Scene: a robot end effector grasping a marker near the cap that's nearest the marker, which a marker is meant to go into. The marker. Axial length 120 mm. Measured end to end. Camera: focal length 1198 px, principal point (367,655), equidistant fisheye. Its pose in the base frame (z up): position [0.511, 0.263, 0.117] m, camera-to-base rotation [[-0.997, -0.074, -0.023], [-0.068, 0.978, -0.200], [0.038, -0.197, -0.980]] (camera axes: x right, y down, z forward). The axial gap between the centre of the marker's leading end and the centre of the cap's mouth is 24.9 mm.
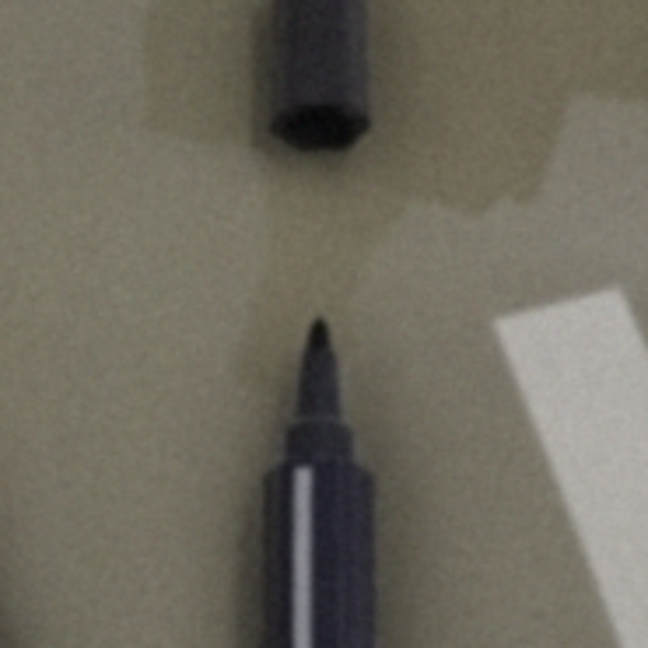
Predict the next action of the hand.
It's lined up and straight, so push it straight in.

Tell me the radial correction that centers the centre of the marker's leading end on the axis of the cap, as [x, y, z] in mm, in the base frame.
[-0.3, 0.0, -0.8]

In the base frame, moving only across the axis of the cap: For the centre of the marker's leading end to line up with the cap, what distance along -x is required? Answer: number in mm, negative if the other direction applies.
0.3

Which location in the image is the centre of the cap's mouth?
(320,127)

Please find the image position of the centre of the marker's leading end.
(319,316)

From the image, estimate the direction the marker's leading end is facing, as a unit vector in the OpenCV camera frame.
[-0.01, -0.97, 0.22]

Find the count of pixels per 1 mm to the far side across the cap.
5.1

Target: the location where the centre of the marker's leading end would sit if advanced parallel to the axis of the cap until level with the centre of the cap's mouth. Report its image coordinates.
(317,123)

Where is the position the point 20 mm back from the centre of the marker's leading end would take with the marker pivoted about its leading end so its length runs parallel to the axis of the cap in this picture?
(321,498)

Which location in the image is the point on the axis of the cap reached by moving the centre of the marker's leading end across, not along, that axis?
(322,319)
